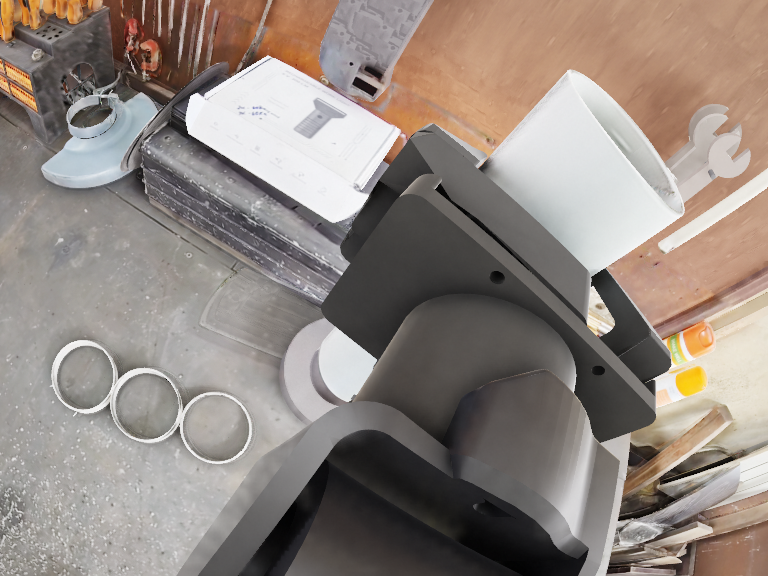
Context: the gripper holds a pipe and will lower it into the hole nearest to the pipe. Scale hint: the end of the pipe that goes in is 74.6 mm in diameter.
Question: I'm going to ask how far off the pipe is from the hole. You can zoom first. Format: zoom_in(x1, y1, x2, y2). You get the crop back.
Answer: zoom_in(270, 310, 420, 460)
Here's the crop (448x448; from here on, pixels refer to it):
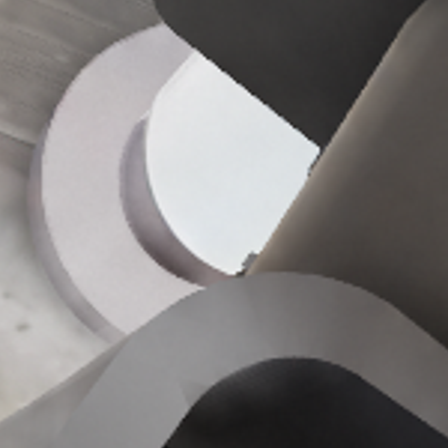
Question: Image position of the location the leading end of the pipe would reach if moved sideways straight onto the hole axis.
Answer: (279, 142)
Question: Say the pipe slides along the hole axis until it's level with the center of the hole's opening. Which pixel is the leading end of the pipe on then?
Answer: (194, 205)
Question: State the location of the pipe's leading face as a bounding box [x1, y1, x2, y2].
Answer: [140, 53, 358, 280]
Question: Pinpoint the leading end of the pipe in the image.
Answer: (253, 163)
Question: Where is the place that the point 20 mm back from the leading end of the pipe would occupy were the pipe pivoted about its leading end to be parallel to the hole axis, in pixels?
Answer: (276, 147)
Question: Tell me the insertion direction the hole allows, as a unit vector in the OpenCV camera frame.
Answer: [-0.41, 0.42, 0.81]
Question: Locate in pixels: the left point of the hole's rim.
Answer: (117, 173)
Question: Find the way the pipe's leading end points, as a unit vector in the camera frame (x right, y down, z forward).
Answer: [-0.43, 0.45, 0.79]
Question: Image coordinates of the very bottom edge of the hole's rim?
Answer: (214, 288)
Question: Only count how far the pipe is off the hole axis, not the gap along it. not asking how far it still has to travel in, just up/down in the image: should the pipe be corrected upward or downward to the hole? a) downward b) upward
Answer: b
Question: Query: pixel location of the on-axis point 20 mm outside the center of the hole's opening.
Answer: (236, 173)
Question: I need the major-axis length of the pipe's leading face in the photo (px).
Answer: 236 px
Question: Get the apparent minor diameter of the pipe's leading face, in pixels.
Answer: 207 px
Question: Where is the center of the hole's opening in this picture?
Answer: (218, 186)
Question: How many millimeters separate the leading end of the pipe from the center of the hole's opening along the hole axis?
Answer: Unclear at this size: probably 51 to 95 mm. A closer look would settle it.
